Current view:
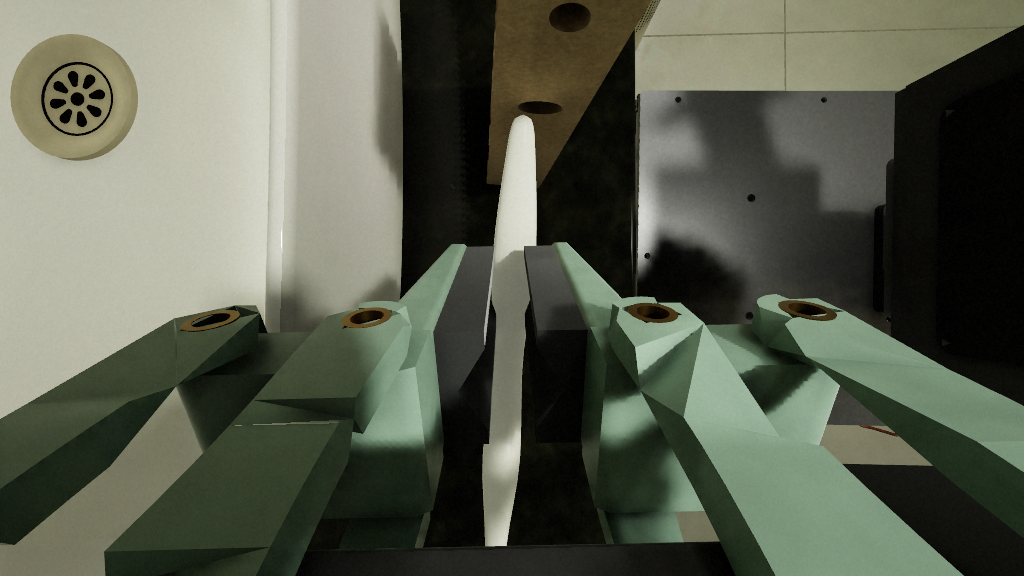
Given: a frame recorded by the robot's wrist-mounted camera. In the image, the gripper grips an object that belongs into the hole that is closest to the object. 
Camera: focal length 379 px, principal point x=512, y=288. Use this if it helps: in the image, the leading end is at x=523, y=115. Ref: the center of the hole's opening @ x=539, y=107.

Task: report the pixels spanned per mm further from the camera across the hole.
1.5
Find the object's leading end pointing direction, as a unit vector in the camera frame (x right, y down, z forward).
[0.06, -0.98, 0.19]
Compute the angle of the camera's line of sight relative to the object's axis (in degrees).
55
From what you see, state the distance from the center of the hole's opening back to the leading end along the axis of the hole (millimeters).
3
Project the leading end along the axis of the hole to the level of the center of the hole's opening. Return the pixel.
x=523, y=106
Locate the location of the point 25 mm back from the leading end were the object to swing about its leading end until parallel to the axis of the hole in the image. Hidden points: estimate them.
x=517, y=194
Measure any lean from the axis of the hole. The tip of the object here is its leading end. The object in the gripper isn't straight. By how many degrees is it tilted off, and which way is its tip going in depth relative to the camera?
11°, tip away from the camera
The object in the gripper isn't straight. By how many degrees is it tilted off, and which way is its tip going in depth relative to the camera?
11°, tip away from the camera
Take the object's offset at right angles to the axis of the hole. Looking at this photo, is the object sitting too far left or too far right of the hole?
It's sitting too far left.
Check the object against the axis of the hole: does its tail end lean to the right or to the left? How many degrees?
0°
